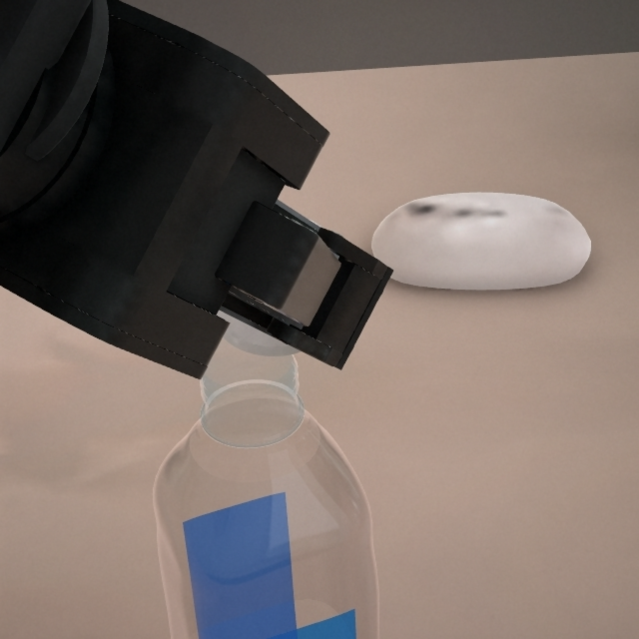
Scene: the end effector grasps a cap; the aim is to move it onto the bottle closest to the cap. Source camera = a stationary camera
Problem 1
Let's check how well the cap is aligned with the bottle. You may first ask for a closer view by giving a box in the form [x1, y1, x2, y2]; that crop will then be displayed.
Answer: [120, 200, 430, 510]
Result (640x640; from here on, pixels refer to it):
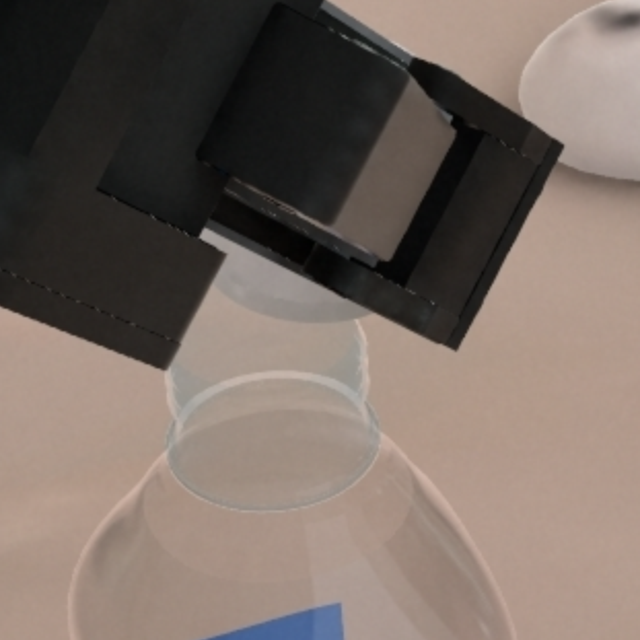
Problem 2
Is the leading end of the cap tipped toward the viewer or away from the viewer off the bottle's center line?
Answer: Away
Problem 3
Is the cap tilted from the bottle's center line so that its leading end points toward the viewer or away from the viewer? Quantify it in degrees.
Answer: Away, 5°
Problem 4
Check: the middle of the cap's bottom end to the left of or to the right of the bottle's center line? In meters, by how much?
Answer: Right, 0.0069 m
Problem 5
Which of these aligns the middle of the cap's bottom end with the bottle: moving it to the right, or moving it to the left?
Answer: Left
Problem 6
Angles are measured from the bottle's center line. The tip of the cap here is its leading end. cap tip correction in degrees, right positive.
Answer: 7
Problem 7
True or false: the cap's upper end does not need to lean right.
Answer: true
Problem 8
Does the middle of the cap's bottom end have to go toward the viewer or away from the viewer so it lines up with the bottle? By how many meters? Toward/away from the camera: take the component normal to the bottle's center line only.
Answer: Away, 0.0063 m
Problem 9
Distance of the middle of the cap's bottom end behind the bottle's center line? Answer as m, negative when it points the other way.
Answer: -0.0063
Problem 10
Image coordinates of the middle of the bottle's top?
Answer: (264, 343)
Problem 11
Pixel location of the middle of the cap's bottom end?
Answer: (310, 250)
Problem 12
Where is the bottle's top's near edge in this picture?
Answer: (268, 405)
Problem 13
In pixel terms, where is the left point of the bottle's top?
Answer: (162, 351)
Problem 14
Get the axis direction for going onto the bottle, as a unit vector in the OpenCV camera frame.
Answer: [0.04, 0.82, 0.57]
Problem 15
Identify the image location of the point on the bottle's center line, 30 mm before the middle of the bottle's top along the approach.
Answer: (246, 151)
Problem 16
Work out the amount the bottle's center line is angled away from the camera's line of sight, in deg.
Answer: 54°
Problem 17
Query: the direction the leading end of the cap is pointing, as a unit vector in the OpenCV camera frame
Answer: [-0.08, 0.78, 0.63]
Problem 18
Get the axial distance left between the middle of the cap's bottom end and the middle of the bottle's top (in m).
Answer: 0.0185 m
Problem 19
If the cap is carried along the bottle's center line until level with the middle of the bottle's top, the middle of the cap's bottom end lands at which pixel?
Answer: (319, 367)
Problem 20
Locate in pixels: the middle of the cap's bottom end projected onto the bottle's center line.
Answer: (253, 227)
